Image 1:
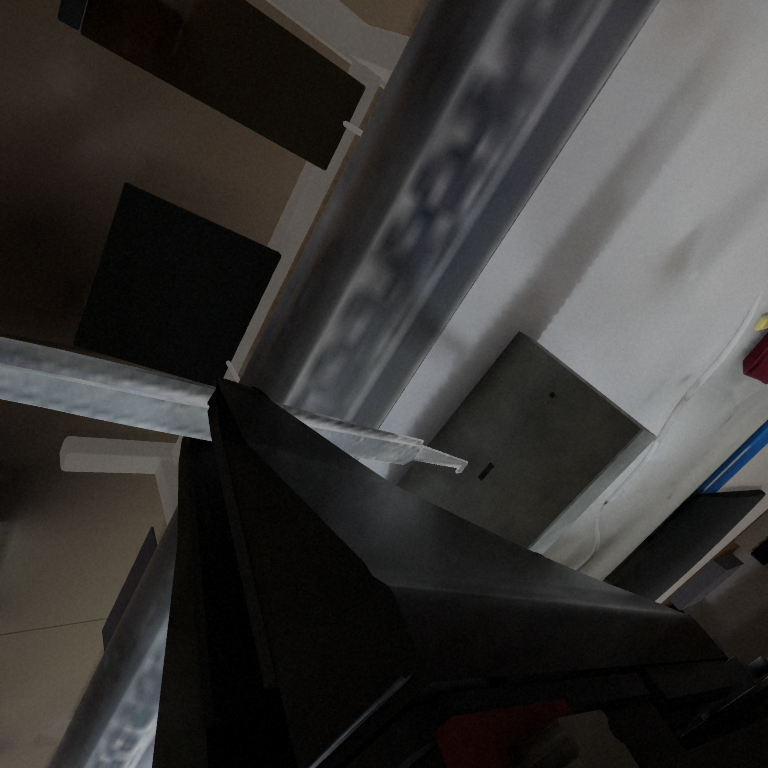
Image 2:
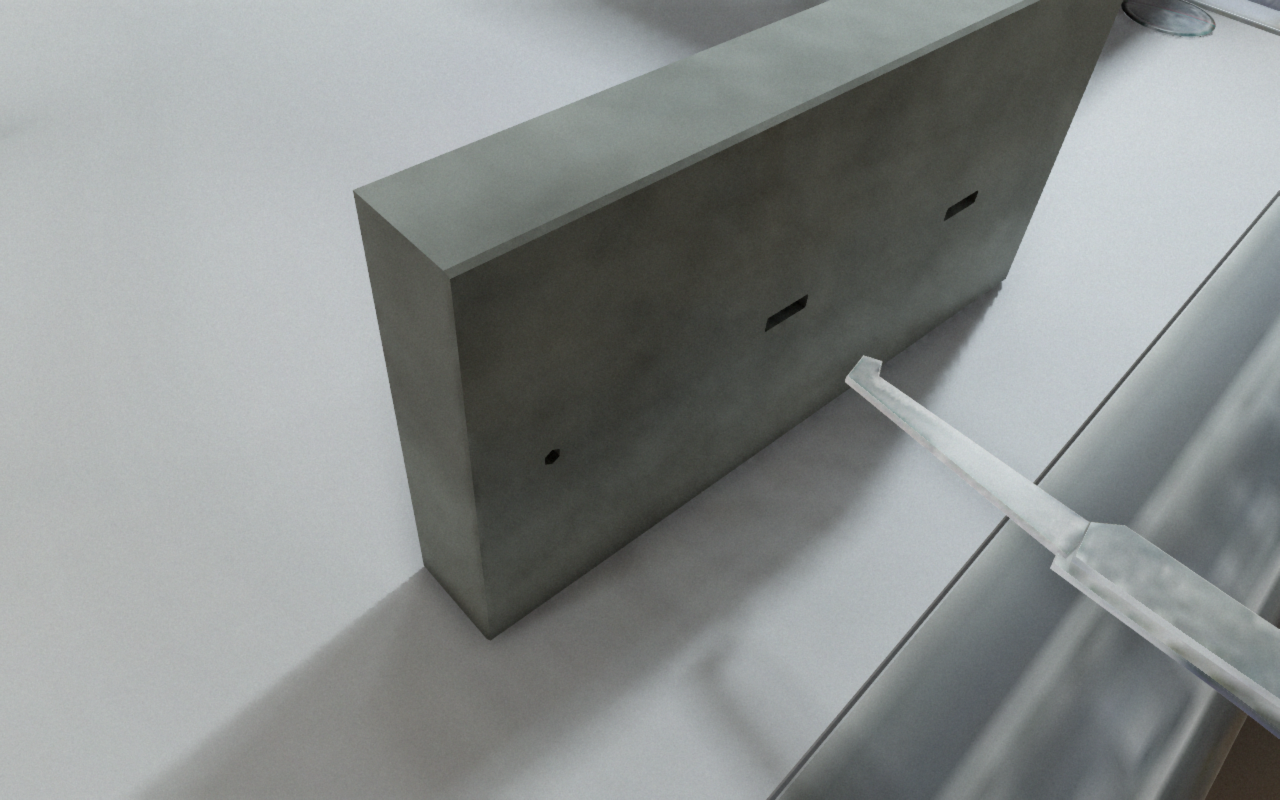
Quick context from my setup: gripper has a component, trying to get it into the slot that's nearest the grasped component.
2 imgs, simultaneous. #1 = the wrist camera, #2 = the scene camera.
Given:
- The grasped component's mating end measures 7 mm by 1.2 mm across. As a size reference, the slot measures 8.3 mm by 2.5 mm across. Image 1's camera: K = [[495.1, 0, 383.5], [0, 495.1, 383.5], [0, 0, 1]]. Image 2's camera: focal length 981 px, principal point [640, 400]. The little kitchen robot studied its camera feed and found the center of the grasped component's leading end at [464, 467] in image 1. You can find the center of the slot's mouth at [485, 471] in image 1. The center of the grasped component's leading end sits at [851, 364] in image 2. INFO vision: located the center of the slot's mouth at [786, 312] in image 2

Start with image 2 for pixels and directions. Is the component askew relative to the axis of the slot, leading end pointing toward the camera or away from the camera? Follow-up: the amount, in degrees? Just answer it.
3° away
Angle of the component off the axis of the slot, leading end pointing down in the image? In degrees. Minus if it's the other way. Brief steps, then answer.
Leading end at [851, 364]
50 mm back along its center line: [1206, 615]
If it were straight, that would be at [1204, 617]
The difference has a component of 3.1 px up in the image
At about 9.44 px/mm, that's 3.1 / 9.44 = 0.3 mm
Its tail end leans asin(0.3 / 50) = 0° that way
Final answer: 0
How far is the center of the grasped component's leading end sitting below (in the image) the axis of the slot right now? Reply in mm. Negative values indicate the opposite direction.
0.6
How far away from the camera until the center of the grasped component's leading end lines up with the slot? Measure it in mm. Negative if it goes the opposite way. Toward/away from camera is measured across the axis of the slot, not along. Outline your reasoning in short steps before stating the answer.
Image 2: leading end at [851, 364], slot at [786, 312]
Image 1: leading end at [464, 467], slot at [485, 471]
Let g be the gap along the axis, d the offset away from image 2's camera, and s the offset downward in image 2
s ≈ 0.6 mm
In image 2 it looks 11.1 mm out along the axis: 0.9 g + 0.43 d = 11.1
In image 1 it looks 8.3 mm out along the axis: 0.53 g + 0.84 d + 0.13 s = 8.3
Solving: g = 11.0 mm, d = 2.9 mm
Final answer: -2.9
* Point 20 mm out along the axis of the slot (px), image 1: [457, 466]
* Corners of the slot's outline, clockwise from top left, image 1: [490, 462], [494, 466], [481, 481], [477, 476]
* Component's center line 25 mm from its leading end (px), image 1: [428, 460]
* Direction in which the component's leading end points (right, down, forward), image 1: [0.63, 0.22, 0.74]
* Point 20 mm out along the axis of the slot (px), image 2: [903, 396]
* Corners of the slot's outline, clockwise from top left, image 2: [767, 318], [808, 293], [805, 307], [764, 332]
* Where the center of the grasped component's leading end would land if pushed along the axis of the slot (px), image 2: [792, 321]
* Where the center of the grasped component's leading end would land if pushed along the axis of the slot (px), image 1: [479, 470]
